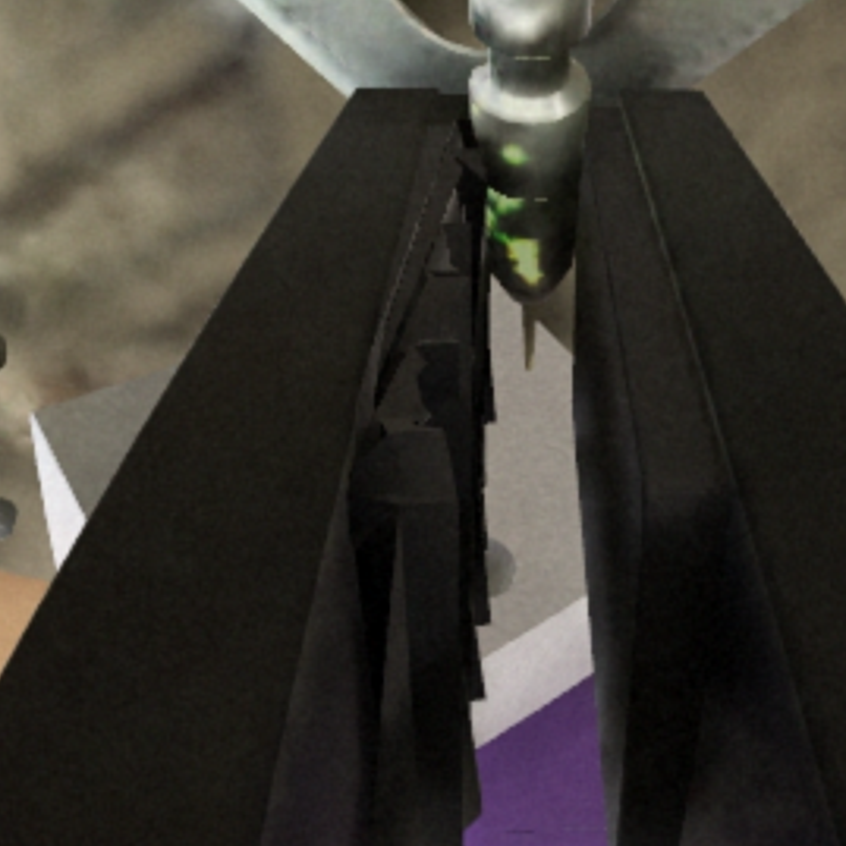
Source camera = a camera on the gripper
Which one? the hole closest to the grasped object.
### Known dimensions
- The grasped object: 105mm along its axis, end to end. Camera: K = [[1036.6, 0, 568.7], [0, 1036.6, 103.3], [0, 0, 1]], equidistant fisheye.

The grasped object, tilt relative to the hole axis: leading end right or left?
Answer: Right

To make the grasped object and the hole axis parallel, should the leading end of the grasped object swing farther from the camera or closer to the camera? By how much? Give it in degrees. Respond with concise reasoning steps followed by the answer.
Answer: If it were straight, the grasped object would be seen about 46° from end-on
It's seen about 35° from end-on
Its rear end leans 46 - 35 = 11° closer to the camera, so its leading end points farther from the camera
Answer: Closer, 11 degrees
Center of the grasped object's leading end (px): (528, 372)
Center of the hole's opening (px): (481, 565)
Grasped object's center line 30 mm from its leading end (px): (531, 114)
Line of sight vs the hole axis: 35 degrees
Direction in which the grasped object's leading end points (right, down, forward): [-0.03, 0.76, 0.64]
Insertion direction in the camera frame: [-0.26, 0.83, 0.50]
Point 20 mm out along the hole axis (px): (523, 456)
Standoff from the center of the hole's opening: 31.6 mm
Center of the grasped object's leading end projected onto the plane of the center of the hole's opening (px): (461, 562)
